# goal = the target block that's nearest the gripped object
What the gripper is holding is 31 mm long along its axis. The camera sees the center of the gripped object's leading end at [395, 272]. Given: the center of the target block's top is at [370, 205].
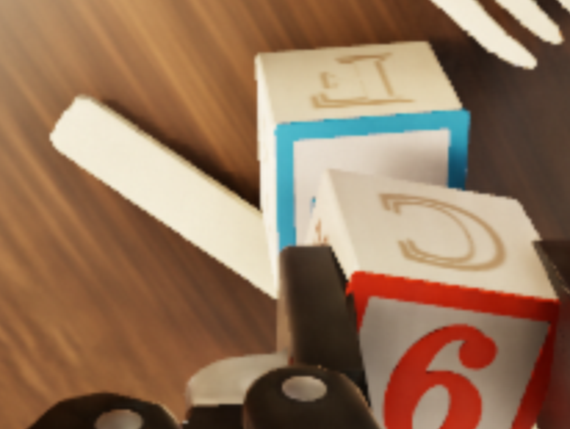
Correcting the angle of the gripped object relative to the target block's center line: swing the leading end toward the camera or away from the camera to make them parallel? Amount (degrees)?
0°
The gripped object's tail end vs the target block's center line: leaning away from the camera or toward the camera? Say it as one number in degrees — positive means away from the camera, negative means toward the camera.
0
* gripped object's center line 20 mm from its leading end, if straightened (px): [419, 344]
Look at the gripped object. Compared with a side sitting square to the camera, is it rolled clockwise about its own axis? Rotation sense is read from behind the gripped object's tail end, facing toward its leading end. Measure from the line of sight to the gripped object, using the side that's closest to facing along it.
yes
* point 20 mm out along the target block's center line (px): [390, 268]
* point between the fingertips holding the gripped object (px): [424, 307]
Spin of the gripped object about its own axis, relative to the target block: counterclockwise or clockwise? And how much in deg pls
clockwise, 15°
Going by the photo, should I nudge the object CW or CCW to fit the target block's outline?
Nudge it 15° CCW.
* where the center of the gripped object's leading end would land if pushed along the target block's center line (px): [384, 239]
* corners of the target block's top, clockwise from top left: [268, 125], [470, 109], [464, 279], [276, 294]
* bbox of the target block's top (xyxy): [268, 109, 470, 294]
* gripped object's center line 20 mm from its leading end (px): [417, 345]
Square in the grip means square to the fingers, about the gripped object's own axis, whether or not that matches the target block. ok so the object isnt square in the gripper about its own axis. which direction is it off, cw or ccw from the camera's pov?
cw
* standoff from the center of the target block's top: 11 mm
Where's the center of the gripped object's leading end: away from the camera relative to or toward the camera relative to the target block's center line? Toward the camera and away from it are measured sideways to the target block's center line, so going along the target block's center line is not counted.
away
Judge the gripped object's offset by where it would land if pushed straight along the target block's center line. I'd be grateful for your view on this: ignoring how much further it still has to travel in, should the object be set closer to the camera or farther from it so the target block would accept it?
closer
